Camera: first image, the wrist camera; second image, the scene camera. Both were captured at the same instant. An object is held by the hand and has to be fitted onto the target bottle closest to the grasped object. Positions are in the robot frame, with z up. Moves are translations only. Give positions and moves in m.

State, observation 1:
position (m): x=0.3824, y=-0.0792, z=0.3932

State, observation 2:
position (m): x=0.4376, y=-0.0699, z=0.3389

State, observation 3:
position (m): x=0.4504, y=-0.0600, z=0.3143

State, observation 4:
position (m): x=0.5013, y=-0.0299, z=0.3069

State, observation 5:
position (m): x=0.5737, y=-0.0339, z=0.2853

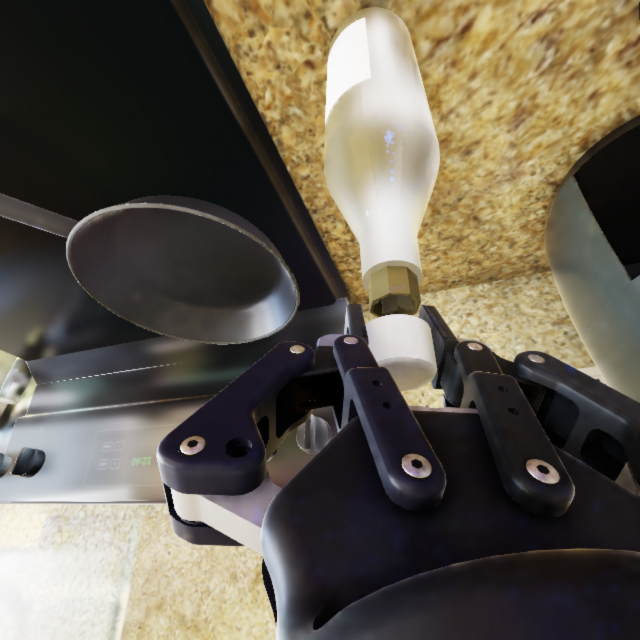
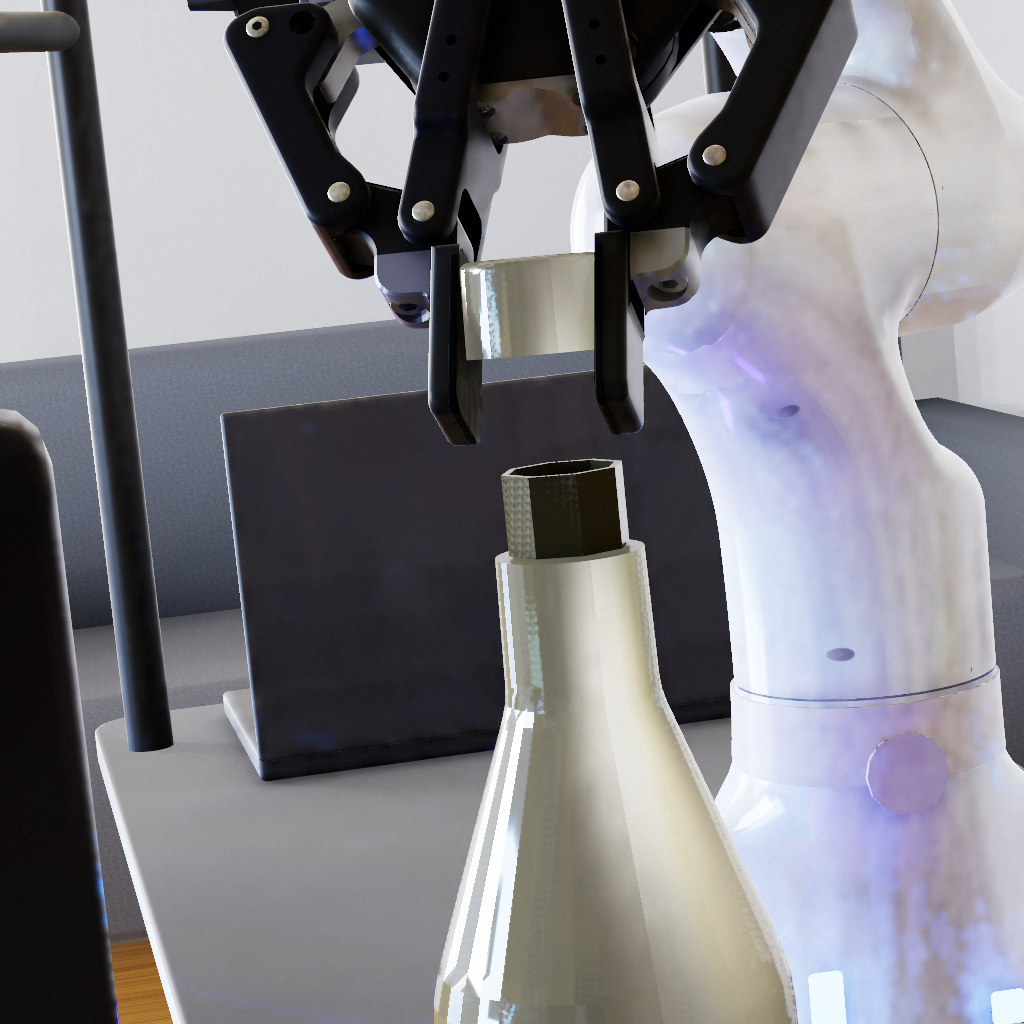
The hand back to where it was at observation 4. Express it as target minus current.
x=-0.0724, y=0.0040, z=0.0216
